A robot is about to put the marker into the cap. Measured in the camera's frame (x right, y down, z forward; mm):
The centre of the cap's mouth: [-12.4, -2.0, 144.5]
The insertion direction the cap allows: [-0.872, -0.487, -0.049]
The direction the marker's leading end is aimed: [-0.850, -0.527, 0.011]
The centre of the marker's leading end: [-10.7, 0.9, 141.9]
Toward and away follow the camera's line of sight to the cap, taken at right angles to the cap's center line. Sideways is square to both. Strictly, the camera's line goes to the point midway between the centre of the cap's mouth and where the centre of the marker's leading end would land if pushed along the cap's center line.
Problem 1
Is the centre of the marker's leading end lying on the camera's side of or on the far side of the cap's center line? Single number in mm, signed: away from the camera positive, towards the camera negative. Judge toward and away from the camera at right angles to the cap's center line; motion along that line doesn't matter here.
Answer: -2.7
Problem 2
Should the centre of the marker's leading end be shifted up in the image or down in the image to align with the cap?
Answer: Up
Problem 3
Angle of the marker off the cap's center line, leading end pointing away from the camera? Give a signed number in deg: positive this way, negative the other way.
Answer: 3
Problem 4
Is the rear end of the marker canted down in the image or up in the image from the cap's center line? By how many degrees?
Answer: Down, 3°
